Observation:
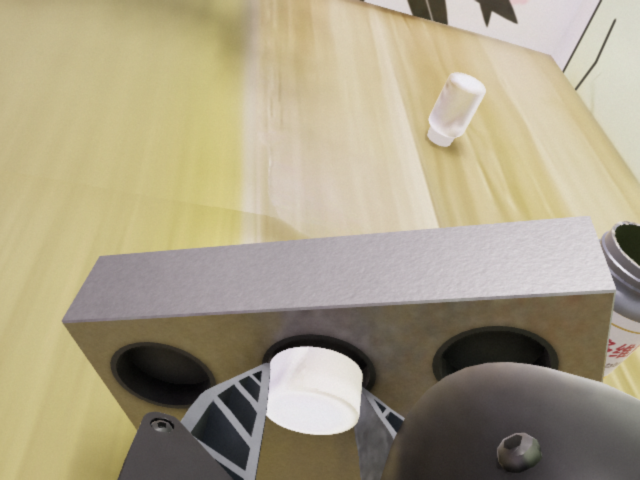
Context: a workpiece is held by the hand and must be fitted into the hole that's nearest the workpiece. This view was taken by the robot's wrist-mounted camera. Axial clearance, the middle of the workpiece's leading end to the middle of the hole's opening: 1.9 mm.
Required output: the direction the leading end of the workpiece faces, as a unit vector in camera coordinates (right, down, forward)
[0.12, -0.74, 0.66]
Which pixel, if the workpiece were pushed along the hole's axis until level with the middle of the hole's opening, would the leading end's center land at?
(316, 365)
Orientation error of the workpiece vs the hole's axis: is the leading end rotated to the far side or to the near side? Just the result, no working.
Near side
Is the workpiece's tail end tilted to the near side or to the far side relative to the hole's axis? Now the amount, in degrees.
7 deg to the far side
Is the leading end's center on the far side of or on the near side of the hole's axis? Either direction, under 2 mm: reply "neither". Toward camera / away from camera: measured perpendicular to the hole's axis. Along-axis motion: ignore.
Near side
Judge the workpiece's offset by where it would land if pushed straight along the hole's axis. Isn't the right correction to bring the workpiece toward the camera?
No
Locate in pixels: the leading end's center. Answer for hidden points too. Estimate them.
(316, 370)
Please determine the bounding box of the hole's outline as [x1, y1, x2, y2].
[268, 338, 369, 402]
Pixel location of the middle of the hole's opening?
(318, 372)
